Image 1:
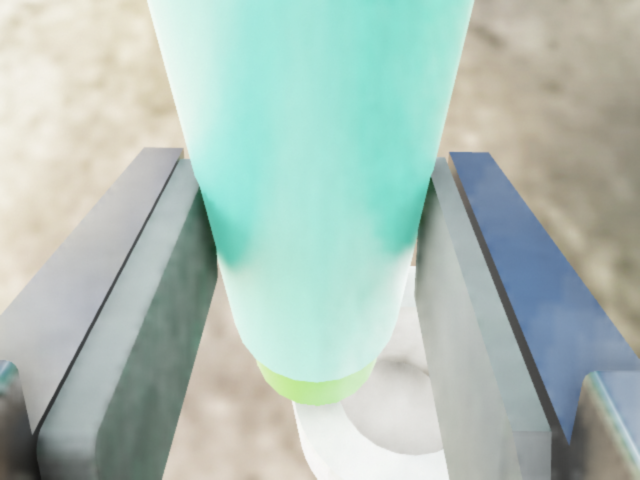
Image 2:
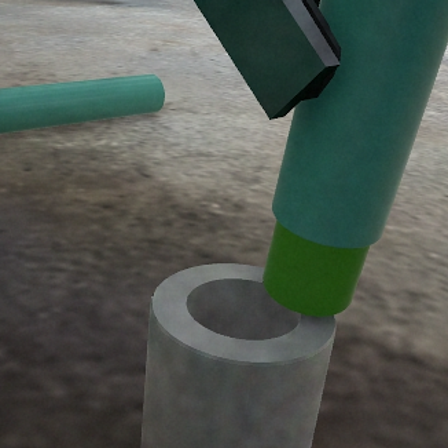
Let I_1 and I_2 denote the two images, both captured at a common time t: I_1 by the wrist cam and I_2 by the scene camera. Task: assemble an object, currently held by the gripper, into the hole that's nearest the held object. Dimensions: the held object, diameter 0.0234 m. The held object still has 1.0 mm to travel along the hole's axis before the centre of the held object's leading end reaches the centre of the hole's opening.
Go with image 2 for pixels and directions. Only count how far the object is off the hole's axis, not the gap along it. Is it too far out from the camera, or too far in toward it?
Too far out from the camera, 9.9 mm.
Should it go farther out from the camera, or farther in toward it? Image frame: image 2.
Farther in toward the camera, 9.9 mm.
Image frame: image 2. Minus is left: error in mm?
12.6 mm
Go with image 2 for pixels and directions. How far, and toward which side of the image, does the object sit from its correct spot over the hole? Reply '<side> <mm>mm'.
right 12.6mm
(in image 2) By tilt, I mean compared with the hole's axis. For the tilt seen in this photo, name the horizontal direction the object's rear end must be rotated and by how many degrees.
Left, 4.6°
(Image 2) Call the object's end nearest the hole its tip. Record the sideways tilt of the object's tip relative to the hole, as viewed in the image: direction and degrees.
Left, 4.6°
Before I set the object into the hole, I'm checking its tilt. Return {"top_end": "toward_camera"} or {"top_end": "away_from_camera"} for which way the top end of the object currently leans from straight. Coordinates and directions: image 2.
{"top_end": "toward_camera"}
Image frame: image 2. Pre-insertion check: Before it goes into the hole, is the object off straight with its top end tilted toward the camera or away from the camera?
Its top end is tilted 3.3° toward the camera.
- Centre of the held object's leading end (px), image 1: (316, 347)
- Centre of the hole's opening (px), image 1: (410, 378)
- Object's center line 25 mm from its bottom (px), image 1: (315, 282)
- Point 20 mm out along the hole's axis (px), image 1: (426, 347)
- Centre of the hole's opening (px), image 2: (243, 307)
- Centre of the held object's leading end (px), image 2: (306, 290)
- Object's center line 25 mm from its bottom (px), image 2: (335, 188)
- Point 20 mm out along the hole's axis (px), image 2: (255, 220)
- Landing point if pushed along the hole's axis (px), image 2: (305, 294)
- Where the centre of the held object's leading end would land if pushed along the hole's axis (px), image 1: (316, 348)
